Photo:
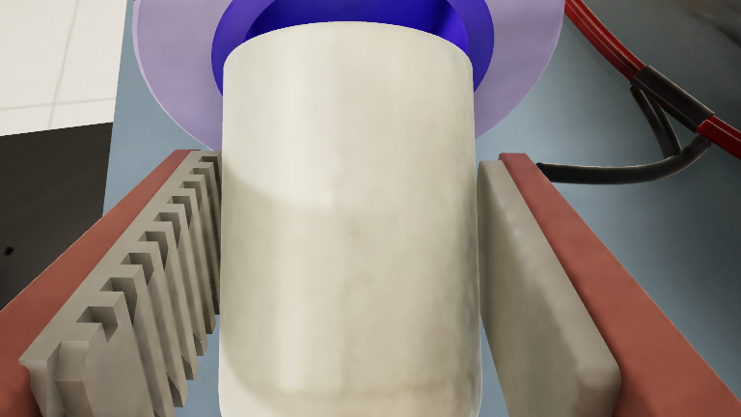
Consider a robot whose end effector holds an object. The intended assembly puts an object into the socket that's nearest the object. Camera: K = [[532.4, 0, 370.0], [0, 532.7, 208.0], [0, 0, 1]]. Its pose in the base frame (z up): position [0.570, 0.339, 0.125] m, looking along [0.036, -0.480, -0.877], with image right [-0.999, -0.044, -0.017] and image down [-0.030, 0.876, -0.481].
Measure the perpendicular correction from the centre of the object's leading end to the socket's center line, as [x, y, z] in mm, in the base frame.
[-1.4, -0.2, -6.5]

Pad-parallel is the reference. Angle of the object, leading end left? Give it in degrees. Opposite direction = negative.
1

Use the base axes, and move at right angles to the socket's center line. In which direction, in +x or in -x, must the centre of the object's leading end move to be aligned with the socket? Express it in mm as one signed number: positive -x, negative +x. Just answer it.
1

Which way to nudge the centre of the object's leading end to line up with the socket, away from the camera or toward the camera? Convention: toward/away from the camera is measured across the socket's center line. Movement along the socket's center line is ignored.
away

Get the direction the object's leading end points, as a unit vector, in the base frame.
[0.05, -0.92, 0.38]

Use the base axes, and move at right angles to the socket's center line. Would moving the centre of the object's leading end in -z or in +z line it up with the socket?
-z

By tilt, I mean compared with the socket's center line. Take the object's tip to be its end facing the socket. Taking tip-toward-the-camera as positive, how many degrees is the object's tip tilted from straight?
22 degrees

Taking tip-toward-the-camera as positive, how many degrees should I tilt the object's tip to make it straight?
-22 degrees

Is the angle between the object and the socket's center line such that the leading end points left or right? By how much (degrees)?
right, 7°

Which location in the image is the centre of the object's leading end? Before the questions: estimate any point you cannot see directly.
(349, 75)

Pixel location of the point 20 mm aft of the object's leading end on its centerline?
(350, 208)

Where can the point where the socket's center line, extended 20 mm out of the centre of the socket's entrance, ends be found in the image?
(369, 170)

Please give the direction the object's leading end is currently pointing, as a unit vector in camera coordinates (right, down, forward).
[-0.01, -0.99, 0.11]

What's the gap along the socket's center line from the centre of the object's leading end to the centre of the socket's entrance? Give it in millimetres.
7 mm

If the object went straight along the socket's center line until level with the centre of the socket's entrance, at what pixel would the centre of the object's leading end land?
(344, 41)
